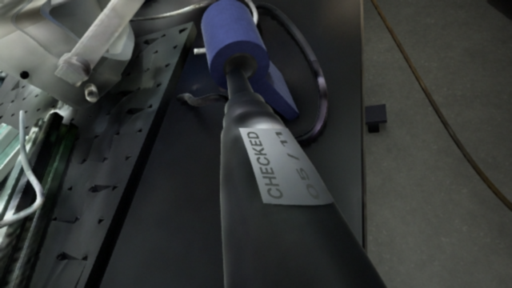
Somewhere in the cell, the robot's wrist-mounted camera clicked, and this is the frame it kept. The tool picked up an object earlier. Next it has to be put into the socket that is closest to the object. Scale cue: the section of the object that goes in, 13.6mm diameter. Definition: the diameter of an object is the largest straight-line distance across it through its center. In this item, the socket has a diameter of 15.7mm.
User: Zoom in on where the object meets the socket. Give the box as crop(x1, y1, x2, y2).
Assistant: crop(170, 30, 290, 150)
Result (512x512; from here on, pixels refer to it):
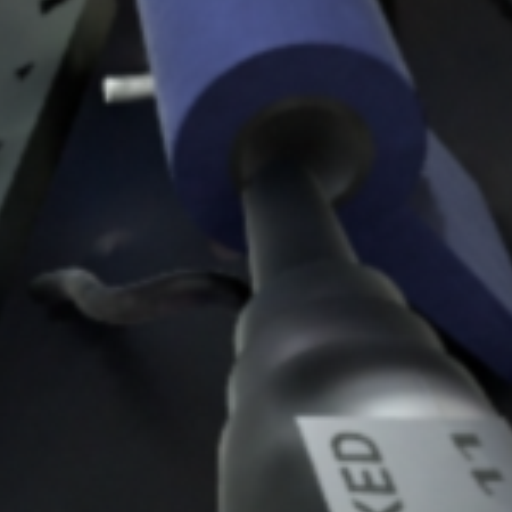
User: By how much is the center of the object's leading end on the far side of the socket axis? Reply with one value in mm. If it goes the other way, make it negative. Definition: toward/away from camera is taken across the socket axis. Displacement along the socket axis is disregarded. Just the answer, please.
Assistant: +2.2
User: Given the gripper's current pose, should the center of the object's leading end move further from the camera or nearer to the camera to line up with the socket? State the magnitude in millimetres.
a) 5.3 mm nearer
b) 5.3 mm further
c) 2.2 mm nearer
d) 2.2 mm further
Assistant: c
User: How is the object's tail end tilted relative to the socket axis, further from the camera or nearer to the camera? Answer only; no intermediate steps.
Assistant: nearer
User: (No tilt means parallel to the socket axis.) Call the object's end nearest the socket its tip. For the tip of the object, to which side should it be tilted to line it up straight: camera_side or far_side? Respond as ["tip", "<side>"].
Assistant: ["tip", "camera_side"]
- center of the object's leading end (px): [281, 194]
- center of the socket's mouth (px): [301, 160]
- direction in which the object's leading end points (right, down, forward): [-0.21, -0.70, 0.69]
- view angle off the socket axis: 36 degrees
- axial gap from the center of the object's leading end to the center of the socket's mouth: 2.7 mm
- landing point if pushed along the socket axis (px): [278, 181]
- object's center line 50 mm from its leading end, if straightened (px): [362, 482]
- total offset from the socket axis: 4.3 mm
